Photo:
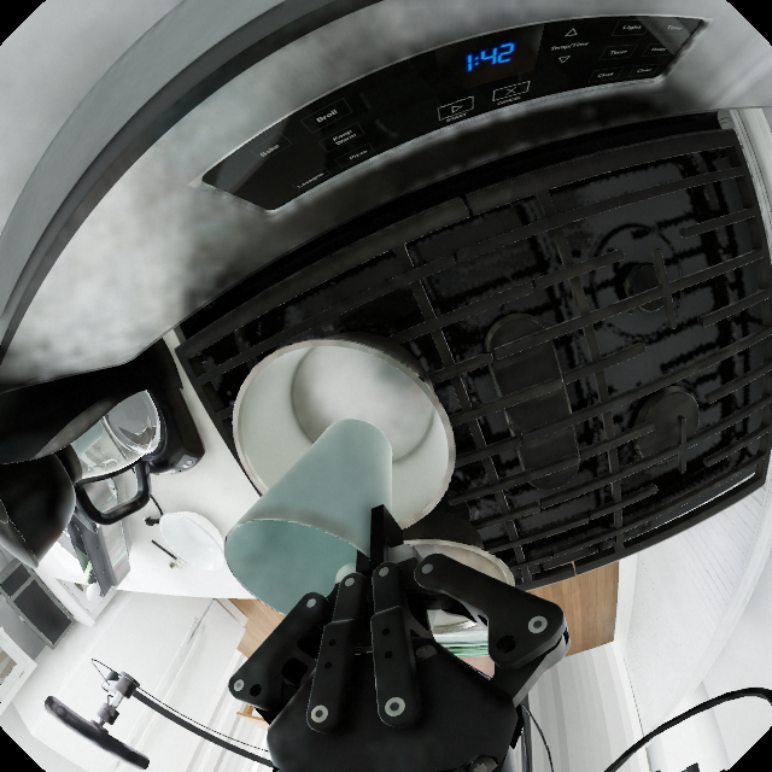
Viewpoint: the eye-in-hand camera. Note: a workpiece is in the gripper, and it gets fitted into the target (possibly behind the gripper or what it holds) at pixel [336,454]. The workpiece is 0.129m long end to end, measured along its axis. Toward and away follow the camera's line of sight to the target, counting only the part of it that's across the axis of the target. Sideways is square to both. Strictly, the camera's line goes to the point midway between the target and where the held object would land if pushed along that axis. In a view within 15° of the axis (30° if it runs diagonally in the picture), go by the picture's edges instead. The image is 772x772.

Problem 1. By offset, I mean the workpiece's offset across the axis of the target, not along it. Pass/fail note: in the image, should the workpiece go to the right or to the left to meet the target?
To the left
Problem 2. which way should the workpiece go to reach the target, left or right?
left
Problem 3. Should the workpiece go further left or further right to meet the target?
left
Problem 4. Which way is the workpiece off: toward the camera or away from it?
Toward the camera, 15 mm.
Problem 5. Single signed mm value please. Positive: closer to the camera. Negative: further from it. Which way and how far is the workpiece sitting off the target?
15
